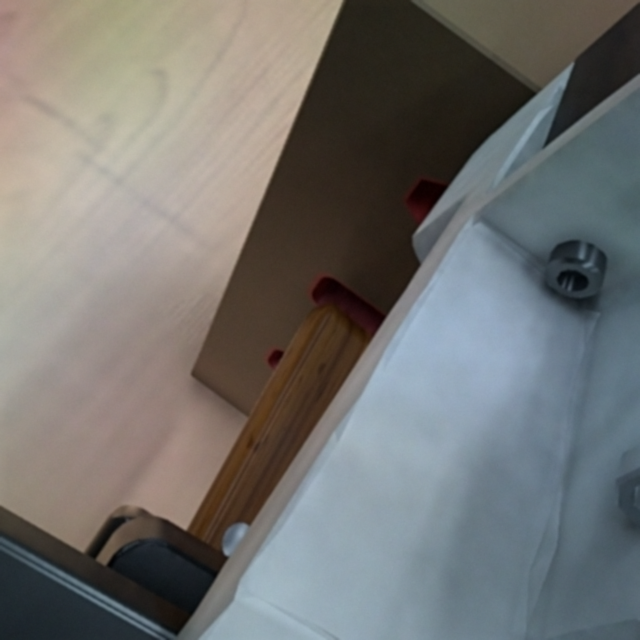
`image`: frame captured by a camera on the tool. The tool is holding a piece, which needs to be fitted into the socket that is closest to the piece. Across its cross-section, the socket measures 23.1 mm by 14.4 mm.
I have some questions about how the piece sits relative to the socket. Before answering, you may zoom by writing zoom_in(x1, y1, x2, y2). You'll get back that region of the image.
zoom_in(90, 220, 440, 570)
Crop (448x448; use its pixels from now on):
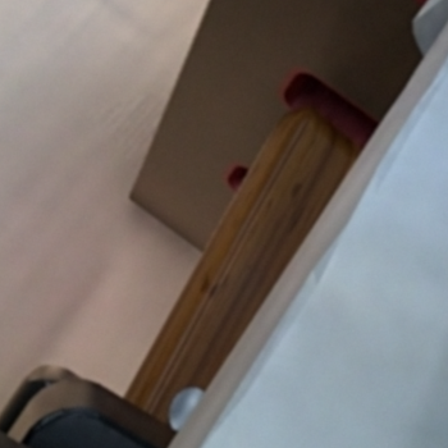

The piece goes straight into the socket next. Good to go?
Not yet. Tilt the piece's rear end 6 degrees left and 7 degrees toward the camera, pivoting on its leading end. Turn it 24 degrees counterclockwise, as seen from its rear end. Then slide it straight in.

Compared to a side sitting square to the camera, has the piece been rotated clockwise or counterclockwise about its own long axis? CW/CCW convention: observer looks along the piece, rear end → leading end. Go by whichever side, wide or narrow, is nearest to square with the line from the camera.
clockwise
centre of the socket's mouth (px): (339, 120)
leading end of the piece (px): (333, 127)
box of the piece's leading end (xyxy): [298, 100, 367, 152]
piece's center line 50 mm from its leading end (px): (195, 375)
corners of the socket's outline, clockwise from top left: (300, 65), (406, 143), (376, 171), (278, 99)
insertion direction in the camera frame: [0.52, -0.70, 0.49]
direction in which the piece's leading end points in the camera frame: [0.46, -0.80, 0.38]
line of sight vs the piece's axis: 67 degrees
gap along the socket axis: 2 mm
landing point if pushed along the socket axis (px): (339, 119)
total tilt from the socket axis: 9 degrees
